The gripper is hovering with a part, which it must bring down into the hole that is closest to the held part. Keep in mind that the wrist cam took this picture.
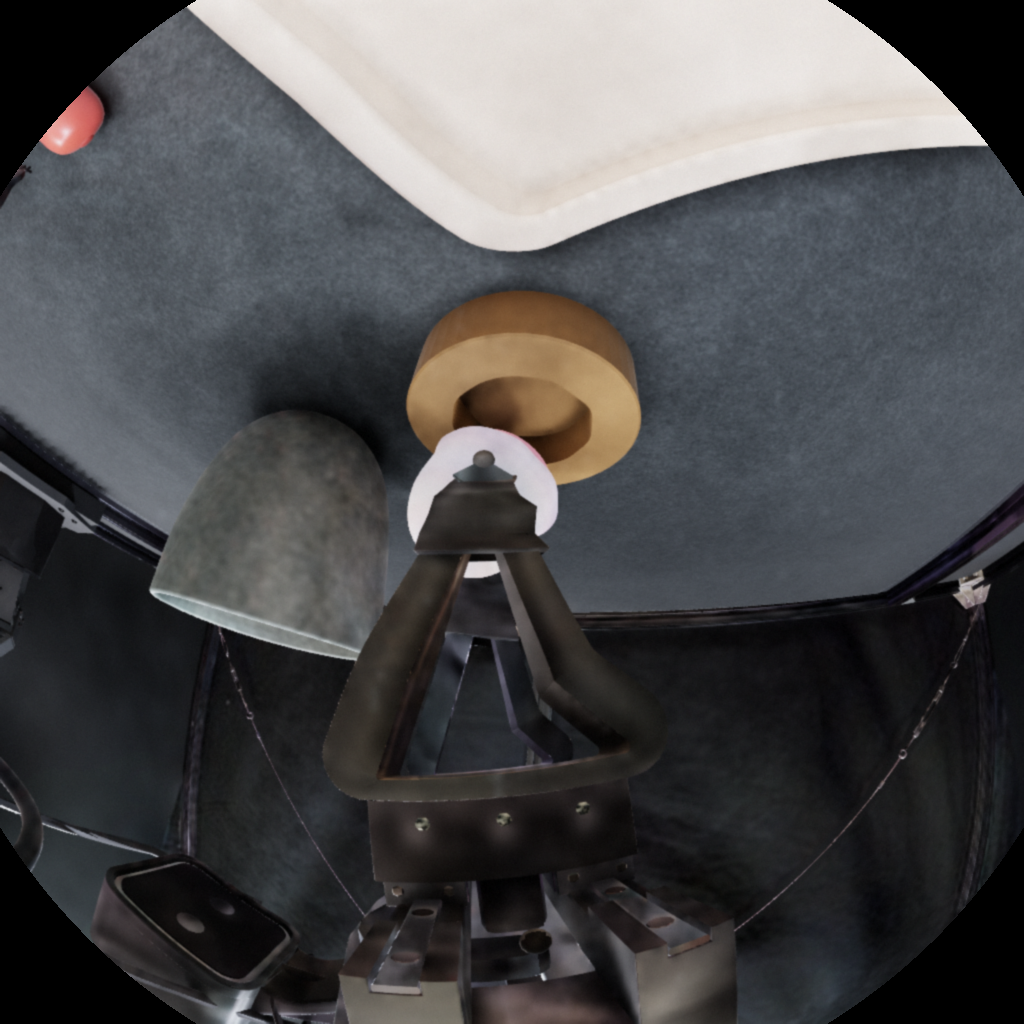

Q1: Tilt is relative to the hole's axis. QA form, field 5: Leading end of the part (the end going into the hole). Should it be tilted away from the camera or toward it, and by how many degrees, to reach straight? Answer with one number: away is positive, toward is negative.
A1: -8°
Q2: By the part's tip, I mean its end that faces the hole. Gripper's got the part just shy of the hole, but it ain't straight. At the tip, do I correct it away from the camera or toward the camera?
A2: Toward
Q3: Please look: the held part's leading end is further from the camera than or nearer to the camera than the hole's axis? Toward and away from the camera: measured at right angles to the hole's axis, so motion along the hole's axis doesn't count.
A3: further
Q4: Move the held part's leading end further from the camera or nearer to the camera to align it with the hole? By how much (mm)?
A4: 12 mm nearer
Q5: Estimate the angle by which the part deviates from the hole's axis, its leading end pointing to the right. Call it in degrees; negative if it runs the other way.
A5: 23
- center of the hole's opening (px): (522, 427)
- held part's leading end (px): (509, 464)
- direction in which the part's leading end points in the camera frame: [0.47, -0.71, 0.53]
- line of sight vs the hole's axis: 51 degrees
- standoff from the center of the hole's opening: 8 mm
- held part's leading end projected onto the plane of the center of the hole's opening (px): (511, 446)
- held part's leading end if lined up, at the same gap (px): (520, 446)
